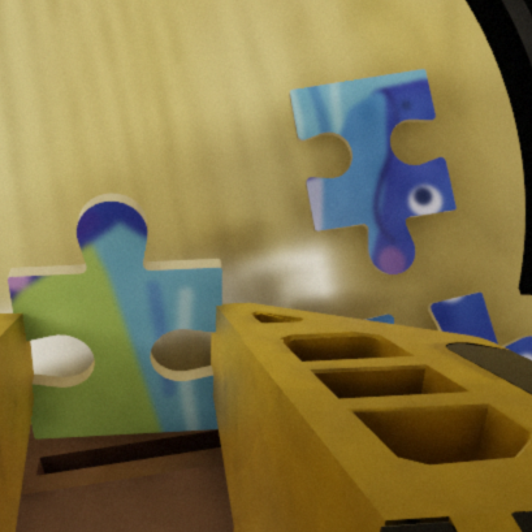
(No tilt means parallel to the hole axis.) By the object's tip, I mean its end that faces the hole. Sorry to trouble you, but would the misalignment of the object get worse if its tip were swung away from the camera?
Yes
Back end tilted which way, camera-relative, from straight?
Toward the camera.
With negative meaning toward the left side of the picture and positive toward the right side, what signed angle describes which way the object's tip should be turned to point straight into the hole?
+6°
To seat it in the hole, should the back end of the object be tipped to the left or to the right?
left
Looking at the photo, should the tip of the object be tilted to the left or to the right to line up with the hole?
To the right.
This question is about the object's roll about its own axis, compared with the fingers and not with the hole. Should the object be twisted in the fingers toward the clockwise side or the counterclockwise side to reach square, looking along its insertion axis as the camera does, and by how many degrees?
the counterclockwise side, 2 degrees
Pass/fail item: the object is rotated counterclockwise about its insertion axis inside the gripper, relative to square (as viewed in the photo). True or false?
False
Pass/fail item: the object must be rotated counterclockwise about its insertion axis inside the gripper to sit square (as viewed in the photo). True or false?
True
